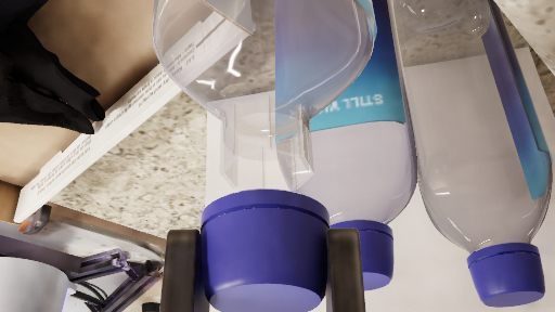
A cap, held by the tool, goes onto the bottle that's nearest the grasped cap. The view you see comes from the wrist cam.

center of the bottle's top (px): [267, 173]
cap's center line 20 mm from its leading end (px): [265, 296]
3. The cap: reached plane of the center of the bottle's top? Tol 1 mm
no
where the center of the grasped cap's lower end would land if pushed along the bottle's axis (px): [264, 159]
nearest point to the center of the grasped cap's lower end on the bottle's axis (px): [268, 229]
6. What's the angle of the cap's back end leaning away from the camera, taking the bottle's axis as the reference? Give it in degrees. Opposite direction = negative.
-1
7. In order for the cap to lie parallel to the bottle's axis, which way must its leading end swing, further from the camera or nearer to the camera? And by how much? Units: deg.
nearer, 1°
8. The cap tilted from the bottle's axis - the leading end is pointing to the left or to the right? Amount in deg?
right, 1°
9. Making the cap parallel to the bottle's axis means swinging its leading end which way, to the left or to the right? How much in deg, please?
left, 1°
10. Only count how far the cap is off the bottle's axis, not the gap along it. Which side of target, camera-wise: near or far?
Near.
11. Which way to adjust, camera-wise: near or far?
Far.
